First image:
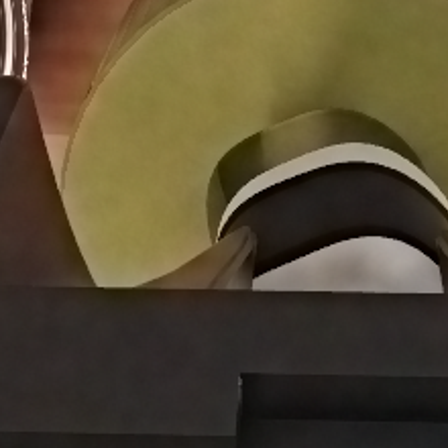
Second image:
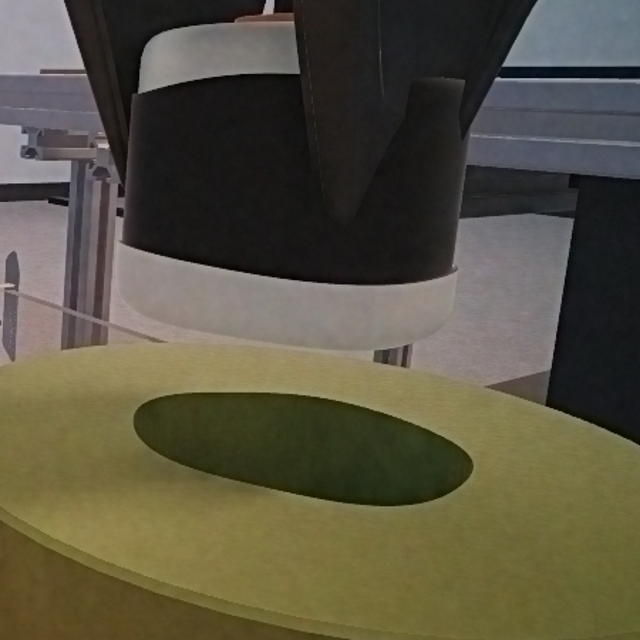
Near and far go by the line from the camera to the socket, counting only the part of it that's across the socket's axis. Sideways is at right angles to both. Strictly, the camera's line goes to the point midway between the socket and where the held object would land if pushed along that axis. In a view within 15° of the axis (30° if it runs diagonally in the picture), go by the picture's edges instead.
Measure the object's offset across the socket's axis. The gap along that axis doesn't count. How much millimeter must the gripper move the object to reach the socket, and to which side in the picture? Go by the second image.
3.6 mm to the right
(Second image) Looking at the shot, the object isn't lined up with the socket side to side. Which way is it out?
Left
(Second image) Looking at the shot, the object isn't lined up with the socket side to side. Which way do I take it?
Right
